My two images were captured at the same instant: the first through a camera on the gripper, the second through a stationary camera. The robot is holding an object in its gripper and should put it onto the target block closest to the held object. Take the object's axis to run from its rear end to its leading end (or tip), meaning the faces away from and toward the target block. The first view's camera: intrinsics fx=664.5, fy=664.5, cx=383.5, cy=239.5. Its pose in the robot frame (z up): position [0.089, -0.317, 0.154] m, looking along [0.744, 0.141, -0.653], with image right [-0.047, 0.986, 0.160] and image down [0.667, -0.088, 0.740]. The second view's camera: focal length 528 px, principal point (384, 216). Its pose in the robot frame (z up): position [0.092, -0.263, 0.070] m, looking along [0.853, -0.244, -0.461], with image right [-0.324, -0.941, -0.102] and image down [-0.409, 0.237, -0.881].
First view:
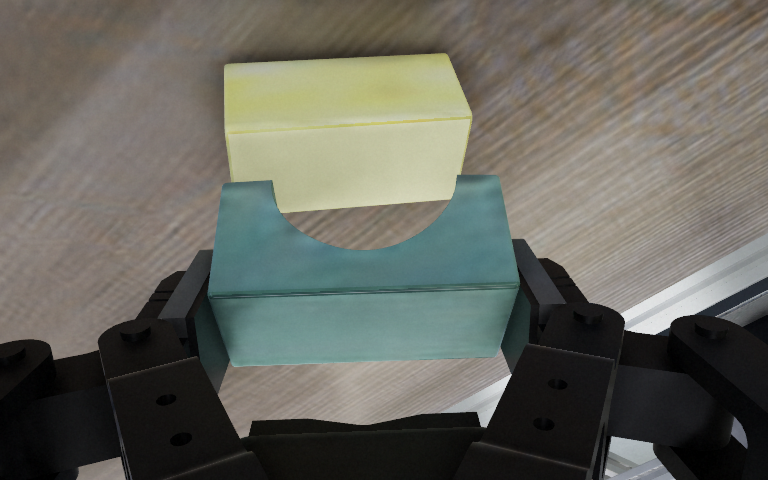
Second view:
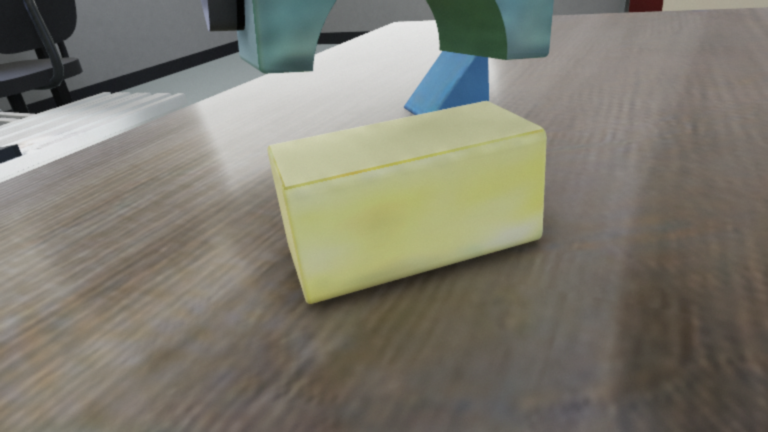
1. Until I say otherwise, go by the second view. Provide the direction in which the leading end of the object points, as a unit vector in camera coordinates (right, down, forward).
[0.02, 0.93, 0.37]
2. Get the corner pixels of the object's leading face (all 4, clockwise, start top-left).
(238, 60), (478, 48), (552, 57), (260, 74)
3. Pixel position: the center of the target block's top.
(400, 136)
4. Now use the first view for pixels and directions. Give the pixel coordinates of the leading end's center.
(361, 220)
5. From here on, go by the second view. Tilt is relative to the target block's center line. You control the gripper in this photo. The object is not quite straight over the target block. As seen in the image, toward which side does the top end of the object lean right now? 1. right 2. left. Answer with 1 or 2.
1
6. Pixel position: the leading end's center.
(391, 58)
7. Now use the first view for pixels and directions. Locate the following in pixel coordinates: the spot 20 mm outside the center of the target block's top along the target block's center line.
(361, 227)
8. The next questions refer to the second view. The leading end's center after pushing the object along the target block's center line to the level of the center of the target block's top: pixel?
(399, 136)
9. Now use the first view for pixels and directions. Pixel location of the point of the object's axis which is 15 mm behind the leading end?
(362, 272)
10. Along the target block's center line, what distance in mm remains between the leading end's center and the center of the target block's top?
17.5 mm
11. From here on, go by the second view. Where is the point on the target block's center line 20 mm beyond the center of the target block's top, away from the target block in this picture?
(392, 46)
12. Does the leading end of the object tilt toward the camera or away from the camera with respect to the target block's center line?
toward
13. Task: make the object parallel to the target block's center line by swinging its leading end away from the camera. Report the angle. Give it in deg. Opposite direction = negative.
6
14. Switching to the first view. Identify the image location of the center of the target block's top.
(350, 170)
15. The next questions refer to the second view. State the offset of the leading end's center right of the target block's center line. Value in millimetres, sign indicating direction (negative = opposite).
-0.3
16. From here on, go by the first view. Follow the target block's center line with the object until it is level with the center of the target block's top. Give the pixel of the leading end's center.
(352, 170)
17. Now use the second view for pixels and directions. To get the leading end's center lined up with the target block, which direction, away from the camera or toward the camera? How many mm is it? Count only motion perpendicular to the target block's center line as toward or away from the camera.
0.0 mm
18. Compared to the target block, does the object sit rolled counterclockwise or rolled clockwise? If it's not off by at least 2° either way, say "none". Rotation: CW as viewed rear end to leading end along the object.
counterclockwise
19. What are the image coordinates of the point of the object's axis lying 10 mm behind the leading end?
(391, 9)
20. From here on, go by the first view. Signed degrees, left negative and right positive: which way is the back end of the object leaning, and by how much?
-7°
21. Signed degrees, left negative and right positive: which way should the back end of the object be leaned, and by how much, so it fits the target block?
+7°
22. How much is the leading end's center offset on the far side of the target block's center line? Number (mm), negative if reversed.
0.2
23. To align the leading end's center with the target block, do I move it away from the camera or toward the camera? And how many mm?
toward, 0.2 mm
